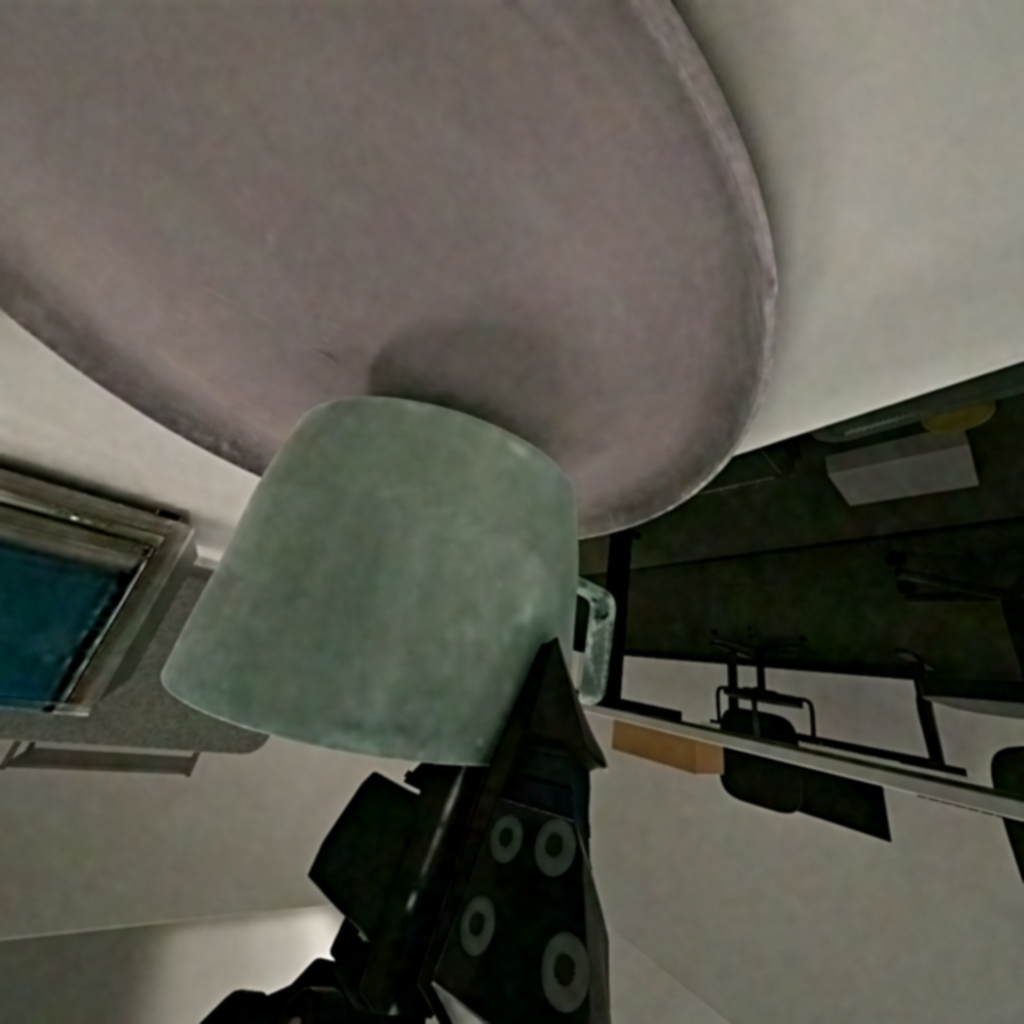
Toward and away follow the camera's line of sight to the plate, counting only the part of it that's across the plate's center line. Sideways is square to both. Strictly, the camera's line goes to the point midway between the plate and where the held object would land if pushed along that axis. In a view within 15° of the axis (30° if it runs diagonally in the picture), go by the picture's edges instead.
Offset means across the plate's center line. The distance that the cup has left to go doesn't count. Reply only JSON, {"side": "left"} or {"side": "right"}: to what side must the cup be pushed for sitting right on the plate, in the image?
{"side": "left"}

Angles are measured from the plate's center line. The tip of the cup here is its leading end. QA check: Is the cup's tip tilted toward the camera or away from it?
The tip is tilted 5° toward the camera.
